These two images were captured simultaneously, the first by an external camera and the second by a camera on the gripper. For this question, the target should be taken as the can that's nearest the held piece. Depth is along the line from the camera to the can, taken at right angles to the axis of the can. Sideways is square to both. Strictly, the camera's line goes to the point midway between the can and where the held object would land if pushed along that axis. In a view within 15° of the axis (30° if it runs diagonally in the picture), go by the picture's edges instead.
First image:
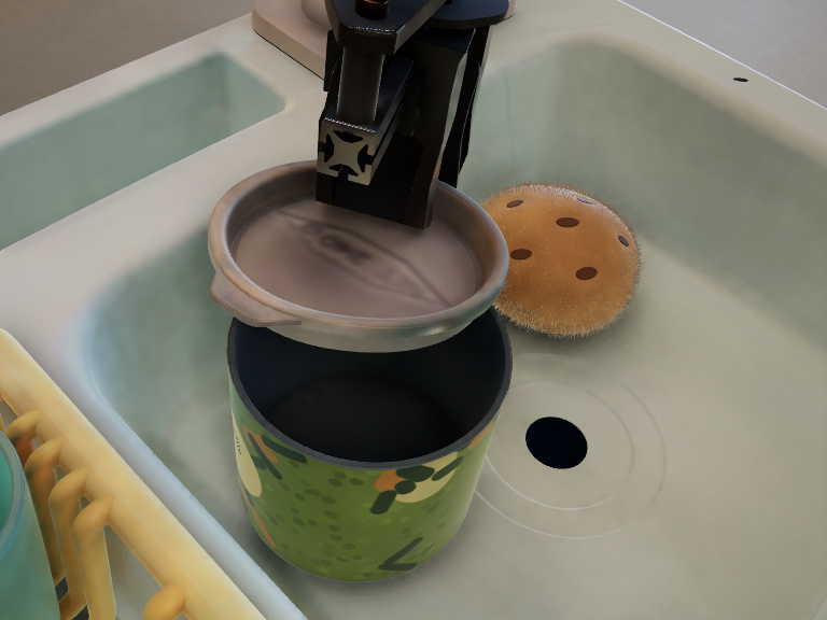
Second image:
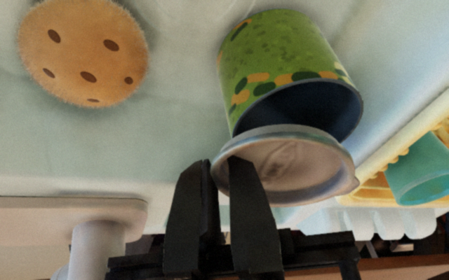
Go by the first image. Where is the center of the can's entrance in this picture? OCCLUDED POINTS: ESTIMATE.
(372, 343)

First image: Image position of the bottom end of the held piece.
(356, 267)

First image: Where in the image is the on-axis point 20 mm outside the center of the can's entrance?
(379, 283)

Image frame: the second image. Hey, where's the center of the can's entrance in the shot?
(297, 130)

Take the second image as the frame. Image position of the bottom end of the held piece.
(279, 162)

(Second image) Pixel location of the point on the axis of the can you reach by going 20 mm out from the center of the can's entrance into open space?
(310, 164)

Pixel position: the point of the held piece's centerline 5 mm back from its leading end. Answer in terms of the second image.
(280, 171)

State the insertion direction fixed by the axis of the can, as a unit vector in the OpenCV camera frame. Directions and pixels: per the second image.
[-0.15, -0.78, 0.61]

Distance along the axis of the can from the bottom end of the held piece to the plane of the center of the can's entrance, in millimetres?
10.4 mm

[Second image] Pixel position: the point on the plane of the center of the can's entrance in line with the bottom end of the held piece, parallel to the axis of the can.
(274, 145)

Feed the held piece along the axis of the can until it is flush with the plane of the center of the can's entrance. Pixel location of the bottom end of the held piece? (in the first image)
(354, 298)

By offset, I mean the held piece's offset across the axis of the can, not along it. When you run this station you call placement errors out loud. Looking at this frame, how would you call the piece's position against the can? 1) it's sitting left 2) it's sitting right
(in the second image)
1

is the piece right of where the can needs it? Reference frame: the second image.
no

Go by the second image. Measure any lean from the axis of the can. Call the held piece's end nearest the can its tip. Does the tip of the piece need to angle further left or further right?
Further left

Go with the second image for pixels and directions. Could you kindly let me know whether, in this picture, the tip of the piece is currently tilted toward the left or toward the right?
The tip is tilted toward the right.

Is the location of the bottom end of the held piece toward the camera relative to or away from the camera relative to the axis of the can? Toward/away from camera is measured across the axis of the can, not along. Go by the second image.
away

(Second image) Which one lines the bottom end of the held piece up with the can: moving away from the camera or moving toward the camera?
toward

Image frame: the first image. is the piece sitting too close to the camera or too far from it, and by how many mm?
too far from the camera, 12.8 mm

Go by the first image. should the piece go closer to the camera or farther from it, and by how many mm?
closer to the camera, 12.8 mm
